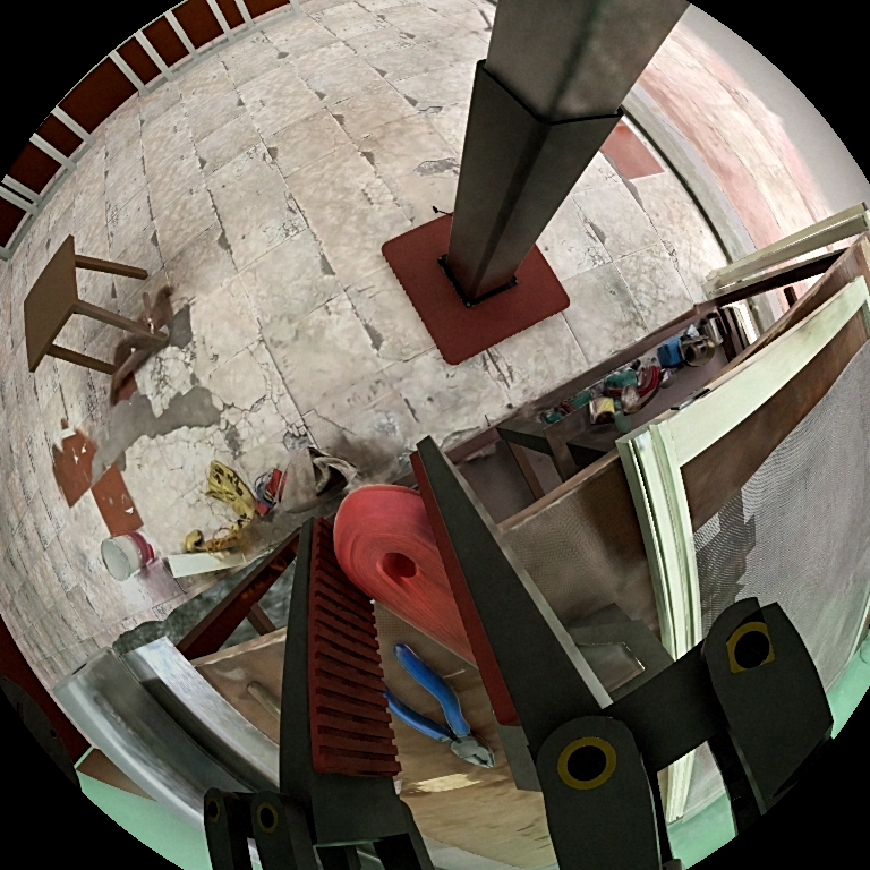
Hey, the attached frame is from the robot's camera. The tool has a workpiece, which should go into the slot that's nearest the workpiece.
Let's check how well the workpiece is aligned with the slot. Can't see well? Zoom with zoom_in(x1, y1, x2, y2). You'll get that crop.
zoom_in(290, 380, 780, 870)
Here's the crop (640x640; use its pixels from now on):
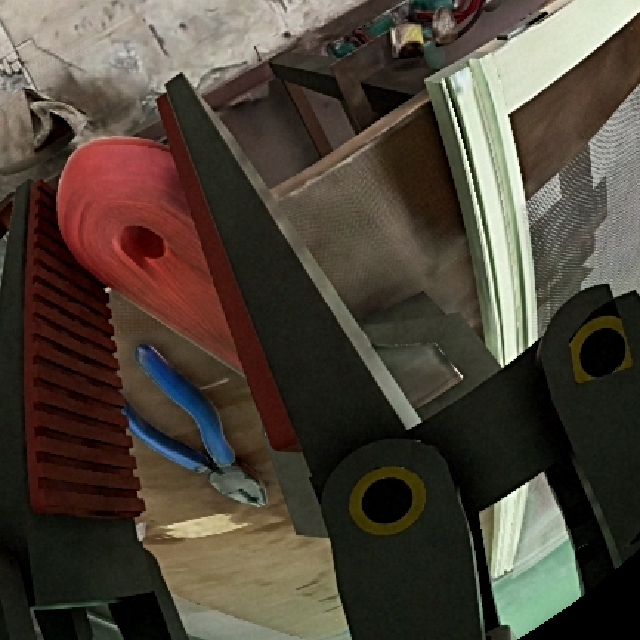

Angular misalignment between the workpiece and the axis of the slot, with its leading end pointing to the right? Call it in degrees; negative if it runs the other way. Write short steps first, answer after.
Leading end at (389, 423)
50 mm back along its center line: (359, 402)
If it were straight, that would be at (372, 395)
The difference has a component of 14.5 px to the left
At about 2.49 px/mm, that's 14.5 / 2.49 = 5.8 mm
Its tail end leans asin(5.8 / 50) = 7° that way, so its leading end points to the right
So: +7

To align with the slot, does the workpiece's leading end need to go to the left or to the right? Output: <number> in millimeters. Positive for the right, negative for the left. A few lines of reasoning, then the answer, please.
Leading end at (389, 423), slot at (389, 424)
Gap along the axis ≈ 6.9 mm
Pushed straight in, it lands at (391, 426)
Its miss has a component of 1.0 px to the right
Scale that way ≈ 2.02 px/mm
Offset = 1.0 / 2.02 = 0.5 mm
So: -0.5

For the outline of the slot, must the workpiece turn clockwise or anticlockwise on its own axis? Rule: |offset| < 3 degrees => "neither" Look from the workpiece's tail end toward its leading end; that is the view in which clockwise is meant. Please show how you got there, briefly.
Across its leading end, its midline runs from (315, 459) to (462, 378)
Matched to the slot, that would run from (316, 461) to (461, 376)
So it's rolled about 2° clockwise
So: neither
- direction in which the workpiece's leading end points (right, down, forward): [0.57, 0.74, 0.36]
